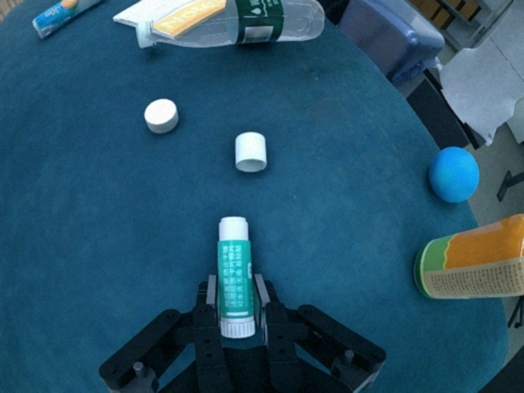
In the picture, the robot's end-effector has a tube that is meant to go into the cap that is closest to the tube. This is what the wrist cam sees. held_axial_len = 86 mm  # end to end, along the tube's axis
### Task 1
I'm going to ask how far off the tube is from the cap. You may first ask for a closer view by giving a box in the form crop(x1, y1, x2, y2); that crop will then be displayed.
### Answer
crop(130, 120, 340, 330)
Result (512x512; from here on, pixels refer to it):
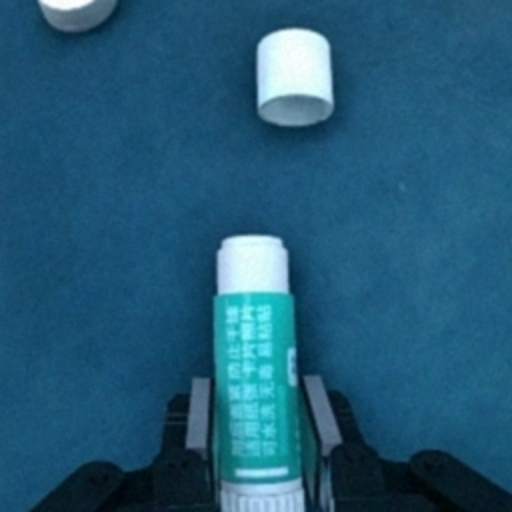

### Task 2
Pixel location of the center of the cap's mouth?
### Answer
(295, 111)

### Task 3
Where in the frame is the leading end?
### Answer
(251, 242)

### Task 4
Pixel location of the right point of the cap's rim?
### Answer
(328, 110)

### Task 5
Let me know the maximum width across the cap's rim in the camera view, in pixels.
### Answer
65 px

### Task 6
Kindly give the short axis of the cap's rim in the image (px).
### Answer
28 px

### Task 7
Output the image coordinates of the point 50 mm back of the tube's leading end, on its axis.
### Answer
(257, 406)

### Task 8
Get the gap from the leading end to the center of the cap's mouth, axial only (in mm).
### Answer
43.9 mm

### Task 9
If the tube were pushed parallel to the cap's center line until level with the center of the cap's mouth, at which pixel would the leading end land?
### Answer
(250, 111)

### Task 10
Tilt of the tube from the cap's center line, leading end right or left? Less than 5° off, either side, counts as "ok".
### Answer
ok

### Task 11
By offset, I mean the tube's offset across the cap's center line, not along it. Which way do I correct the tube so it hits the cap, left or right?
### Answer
right

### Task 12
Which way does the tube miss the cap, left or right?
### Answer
left
